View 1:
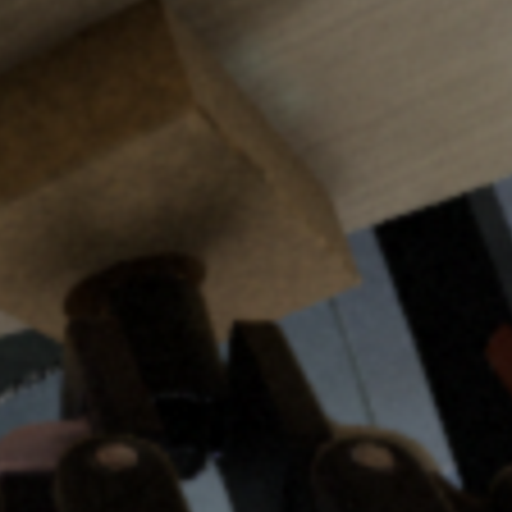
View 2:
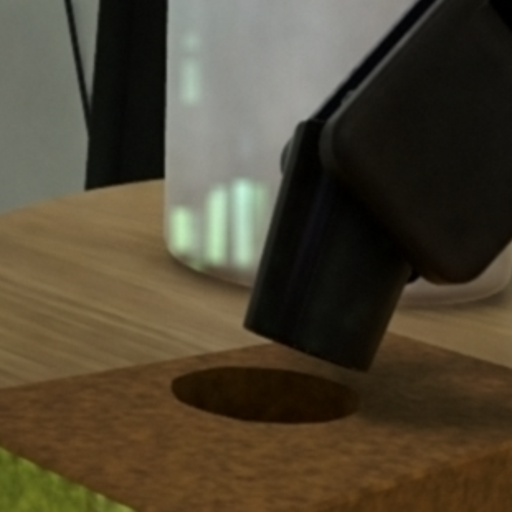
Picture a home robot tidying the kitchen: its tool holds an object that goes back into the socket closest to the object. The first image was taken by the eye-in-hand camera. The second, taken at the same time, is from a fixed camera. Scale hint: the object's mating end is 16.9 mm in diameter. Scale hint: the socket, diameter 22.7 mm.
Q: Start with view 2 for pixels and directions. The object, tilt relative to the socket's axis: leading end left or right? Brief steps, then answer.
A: Leading end at [305, 351]
10 mm back along its center line: [333, 268]
If it were straight, that would be at [311, 264]
The difference has a component of 22.6 px right
At about 8.76 px/mm, that's 22.6 / 8.76 = 2.6 mm
Its back end leans asin(2.6 / 10) = 15° that way, so its leading end points left
Answer: Left
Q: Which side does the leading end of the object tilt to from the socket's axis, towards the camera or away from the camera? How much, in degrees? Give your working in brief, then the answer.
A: If it were straight, the object would be seen about 76° from end-on
It's seen about 92° from end-on
Its back end leans 92 - 76 = 16° away from the camera, so its leading end points towards the camera
Answer: 16 degrees towards
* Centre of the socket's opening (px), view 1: [135, 290]
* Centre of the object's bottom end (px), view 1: [153, 309]
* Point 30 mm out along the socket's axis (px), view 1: [188, 476]
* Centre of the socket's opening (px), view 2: [267, 393]
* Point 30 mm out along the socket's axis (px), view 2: [284, 118]
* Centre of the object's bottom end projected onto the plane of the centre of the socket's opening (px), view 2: [302, 396]
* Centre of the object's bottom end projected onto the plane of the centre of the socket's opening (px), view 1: [143, 277]
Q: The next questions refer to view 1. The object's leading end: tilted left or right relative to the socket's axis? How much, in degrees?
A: 6 degrees right
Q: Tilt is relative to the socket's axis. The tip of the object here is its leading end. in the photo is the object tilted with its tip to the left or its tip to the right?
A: right
